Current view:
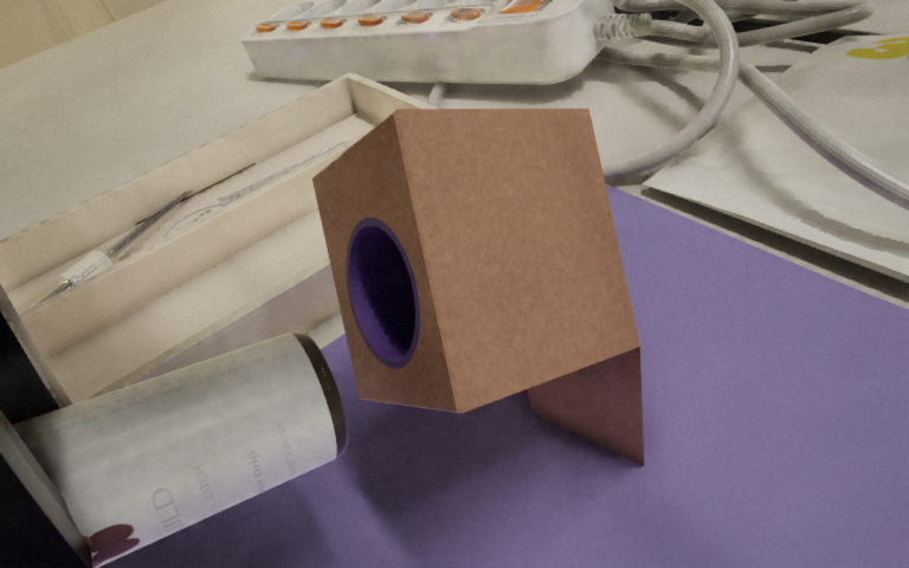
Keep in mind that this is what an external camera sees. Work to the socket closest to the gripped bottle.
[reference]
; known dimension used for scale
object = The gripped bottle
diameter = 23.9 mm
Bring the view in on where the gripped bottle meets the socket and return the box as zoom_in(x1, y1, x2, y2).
zoom_in(40, 18, 590, 568)
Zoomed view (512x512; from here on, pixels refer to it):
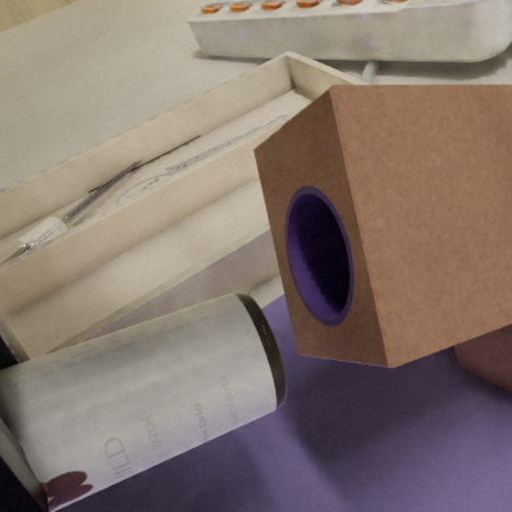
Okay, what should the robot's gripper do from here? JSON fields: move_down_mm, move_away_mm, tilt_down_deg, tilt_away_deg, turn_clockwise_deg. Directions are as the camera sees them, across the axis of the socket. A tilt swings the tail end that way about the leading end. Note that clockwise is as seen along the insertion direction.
{"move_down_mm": -15.2, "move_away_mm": 1.2, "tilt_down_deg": -5, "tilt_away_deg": -6, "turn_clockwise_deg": 0}
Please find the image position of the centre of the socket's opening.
(316, 256)
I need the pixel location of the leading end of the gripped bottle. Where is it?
(265, 346)
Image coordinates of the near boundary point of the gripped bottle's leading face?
(281, 347)
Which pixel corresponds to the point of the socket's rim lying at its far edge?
(291, 266)
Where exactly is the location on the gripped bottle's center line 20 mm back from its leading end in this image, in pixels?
(158, 388)
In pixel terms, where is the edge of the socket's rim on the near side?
(345, 245)
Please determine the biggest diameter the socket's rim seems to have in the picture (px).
128
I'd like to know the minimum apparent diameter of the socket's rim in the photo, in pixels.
57
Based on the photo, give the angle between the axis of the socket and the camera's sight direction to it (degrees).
64
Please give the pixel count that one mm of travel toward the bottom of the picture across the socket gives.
4.6
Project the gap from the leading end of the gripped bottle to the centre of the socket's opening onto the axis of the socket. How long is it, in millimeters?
15.7 mm
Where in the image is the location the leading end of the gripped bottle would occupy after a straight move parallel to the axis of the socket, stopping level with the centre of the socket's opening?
(335, 325)
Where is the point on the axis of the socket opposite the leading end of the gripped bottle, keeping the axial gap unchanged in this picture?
(245, 271)
